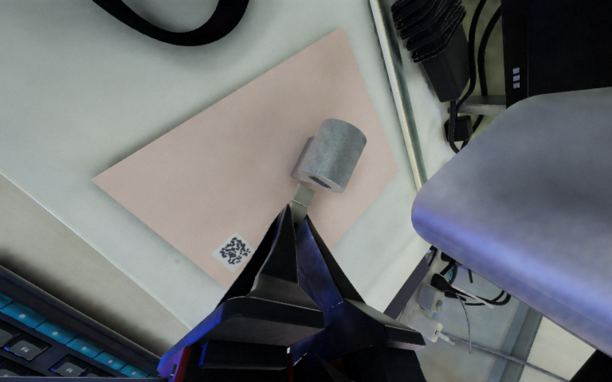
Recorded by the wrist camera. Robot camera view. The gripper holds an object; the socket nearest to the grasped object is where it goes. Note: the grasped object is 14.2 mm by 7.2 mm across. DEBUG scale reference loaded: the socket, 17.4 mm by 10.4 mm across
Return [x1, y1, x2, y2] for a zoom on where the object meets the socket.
[270, 150, 370, 250]
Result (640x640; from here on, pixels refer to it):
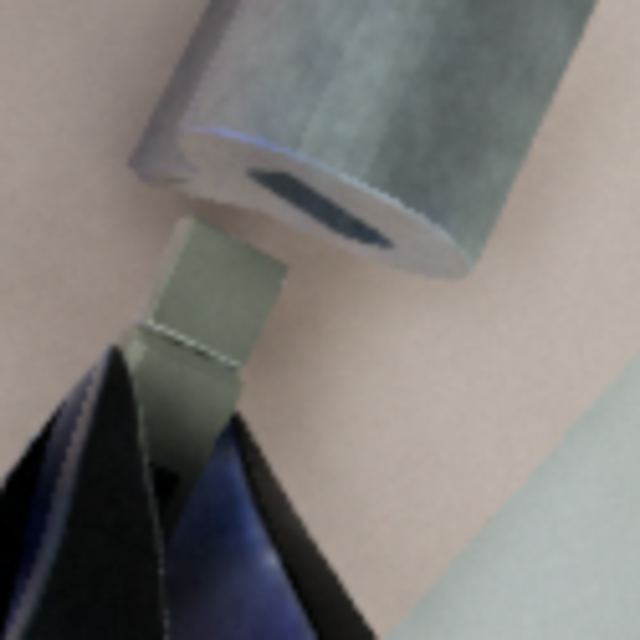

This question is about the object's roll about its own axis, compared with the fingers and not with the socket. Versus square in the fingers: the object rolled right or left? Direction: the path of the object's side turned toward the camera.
left

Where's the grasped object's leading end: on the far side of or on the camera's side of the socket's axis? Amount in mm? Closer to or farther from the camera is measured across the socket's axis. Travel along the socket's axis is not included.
Can't tell exactly from this view: somewhere between 8 mm to the camera's side and 3 mm to the far side. I'd look again from closer, or from another side.

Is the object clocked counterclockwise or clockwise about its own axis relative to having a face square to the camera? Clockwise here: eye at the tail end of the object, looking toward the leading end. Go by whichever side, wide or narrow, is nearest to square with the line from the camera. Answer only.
clockwise

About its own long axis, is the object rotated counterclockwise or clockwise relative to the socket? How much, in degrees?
counterclockwise, 12 deg

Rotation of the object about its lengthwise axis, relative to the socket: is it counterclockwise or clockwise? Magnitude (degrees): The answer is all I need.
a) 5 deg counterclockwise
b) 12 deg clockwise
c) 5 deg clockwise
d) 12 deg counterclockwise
d

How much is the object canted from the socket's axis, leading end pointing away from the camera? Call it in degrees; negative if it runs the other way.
1
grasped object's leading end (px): (236, 241)
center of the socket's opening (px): (320, 209)
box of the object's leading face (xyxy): [179, 214, 293, 266]
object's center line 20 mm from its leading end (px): (154, 418)
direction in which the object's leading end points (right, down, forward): [0.41, -0.90, 0.14]

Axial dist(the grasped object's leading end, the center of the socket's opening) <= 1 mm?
no
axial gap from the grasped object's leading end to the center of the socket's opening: 7 mm
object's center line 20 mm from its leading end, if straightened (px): (150, 416)
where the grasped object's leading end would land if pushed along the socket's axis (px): (264, 182)
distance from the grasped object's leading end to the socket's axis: 6 mm
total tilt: 1 deg
